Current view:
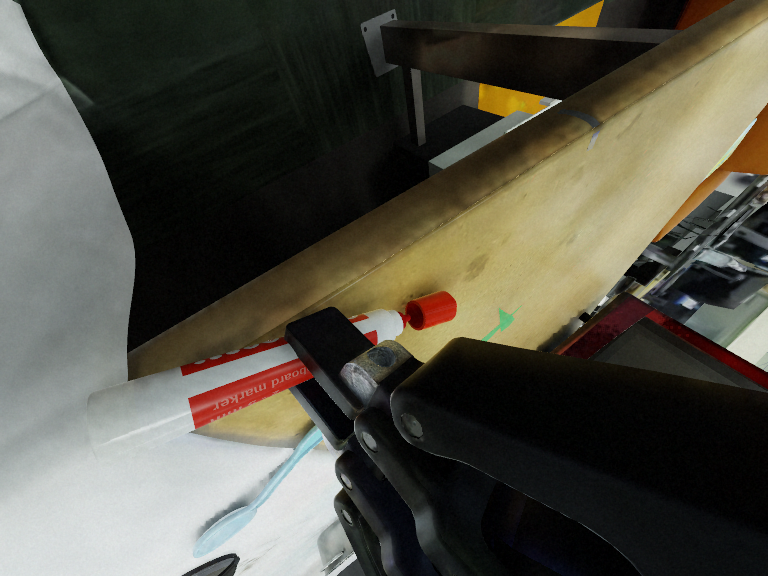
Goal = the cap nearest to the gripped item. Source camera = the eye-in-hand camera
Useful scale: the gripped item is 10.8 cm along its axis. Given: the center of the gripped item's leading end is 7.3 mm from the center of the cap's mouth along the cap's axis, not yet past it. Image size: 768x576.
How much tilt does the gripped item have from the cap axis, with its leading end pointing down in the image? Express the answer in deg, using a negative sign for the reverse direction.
-1
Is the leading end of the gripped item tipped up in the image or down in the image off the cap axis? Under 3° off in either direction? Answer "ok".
ok
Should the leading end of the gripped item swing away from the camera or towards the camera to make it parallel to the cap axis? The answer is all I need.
towards
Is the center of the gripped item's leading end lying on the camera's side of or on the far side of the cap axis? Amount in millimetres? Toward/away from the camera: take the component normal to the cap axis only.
4 mm to the camera's side
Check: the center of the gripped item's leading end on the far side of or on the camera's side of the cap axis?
camera's side
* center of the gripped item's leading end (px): x=408, y=317
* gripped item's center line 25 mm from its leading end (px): x=369, y=331
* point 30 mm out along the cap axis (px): x=366, y=331
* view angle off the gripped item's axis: 47°
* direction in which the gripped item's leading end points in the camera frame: [0.75, -0.18, 0.64]
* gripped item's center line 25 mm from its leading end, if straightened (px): x=365, y=331
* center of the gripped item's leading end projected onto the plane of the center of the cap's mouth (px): x=419, y=313
